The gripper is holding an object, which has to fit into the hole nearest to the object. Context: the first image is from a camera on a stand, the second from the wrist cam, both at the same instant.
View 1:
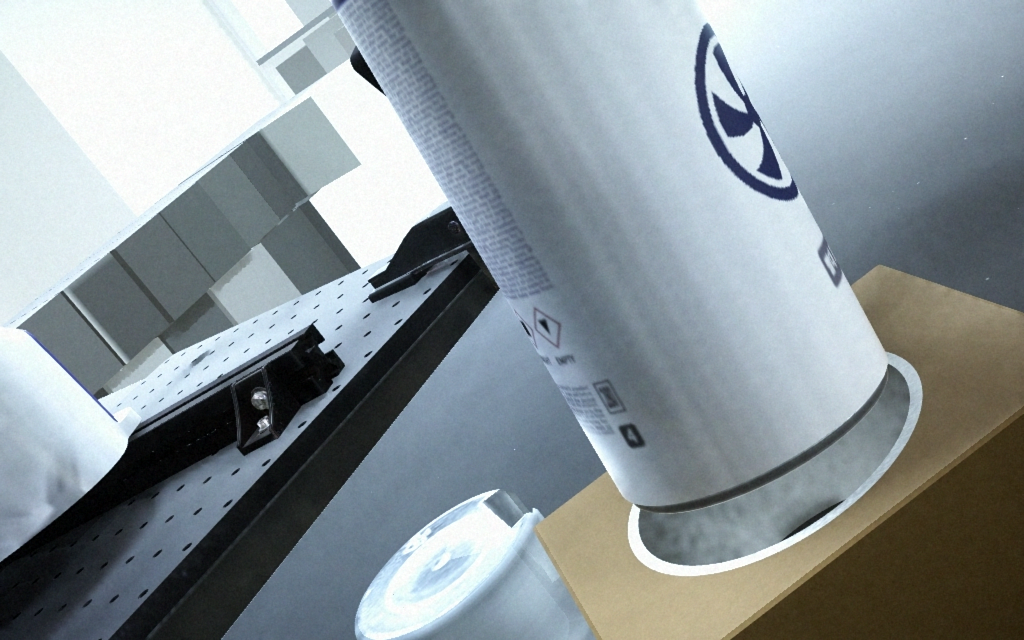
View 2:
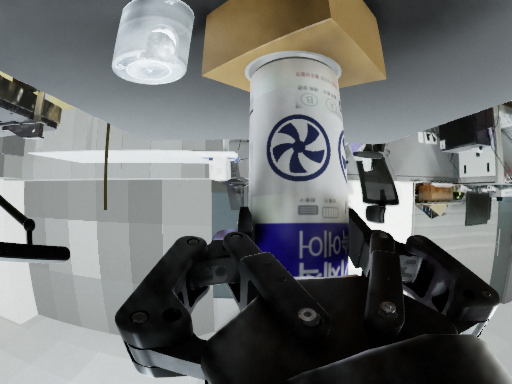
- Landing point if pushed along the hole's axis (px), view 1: [769, 451]
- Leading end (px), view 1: [755, 431]
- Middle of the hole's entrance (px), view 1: [767, 455]
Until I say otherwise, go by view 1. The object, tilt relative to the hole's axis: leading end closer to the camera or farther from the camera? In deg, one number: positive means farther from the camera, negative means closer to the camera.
-7
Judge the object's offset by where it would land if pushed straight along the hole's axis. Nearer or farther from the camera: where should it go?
nearer
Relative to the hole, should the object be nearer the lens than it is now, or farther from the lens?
Nearer
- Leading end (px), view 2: [293, 80]
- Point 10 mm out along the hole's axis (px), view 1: [742, 418]
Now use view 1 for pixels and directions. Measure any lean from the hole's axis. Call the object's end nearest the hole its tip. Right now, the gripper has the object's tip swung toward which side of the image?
Left
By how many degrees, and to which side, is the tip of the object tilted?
5° to the left
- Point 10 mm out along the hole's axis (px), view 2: [293, 87]
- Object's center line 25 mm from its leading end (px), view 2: [295, 112]
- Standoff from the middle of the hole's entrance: 0.56 cm
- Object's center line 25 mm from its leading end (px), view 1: [697, 327]
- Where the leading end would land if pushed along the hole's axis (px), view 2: [293, 73]
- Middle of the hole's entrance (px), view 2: [293, 74]
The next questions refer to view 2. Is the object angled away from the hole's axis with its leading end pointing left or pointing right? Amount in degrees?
1 degree left
